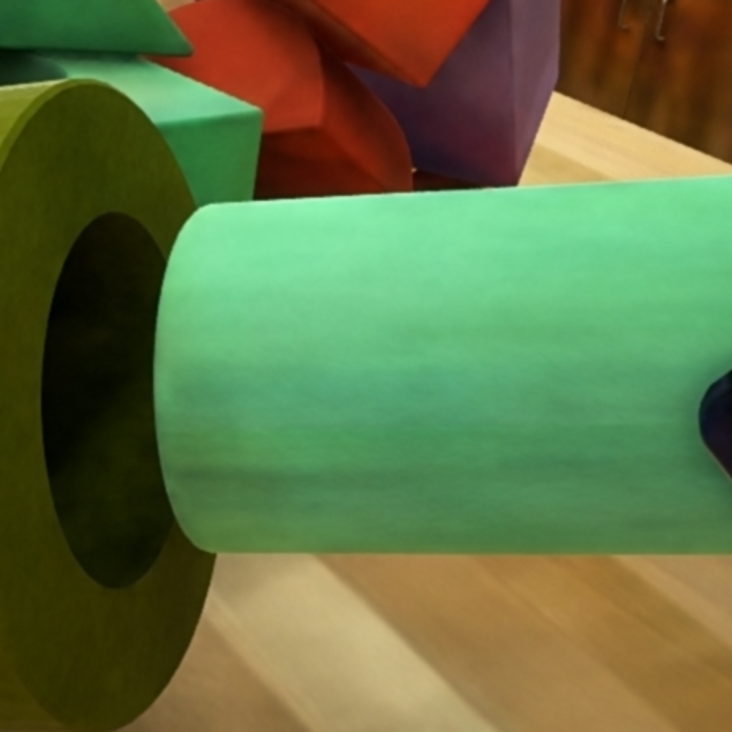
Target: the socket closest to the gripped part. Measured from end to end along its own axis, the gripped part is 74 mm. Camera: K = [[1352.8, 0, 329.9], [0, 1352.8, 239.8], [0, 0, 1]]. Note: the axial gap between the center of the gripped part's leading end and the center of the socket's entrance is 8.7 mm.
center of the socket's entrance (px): (125, 395)
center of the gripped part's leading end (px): (209, 375)
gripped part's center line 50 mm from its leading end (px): (688, 360)
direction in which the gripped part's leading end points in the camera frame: [-0.97, 0.05, 0.22]
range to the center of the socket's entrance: 14.8 cm
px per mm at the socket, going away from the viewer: 3.8
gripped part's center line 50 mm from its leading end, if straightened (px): (688, 350)
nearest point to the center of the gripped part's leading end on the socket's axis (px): (201, 392)
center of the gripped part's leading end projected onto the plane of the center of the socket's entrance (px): (133, 379)
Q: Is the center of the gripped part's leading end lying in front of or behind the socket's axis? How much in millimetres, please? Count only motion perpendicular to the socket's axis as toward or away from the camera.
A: behind, 2.5 mm
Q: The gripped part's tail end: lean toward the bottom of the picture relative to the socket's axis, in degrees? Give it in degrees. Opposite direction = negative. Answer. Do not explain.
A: 1
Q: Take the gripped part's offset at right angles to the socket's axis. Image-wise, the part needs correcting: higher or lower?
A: Lower
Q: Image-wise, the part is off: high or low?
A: High
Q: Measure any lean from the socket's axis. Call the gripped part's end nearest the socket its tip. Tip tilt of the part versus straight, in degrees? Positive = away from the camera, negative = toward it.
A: -2°
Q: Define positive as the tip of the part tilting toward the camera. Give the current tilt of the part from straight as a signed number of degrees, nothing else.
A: 2
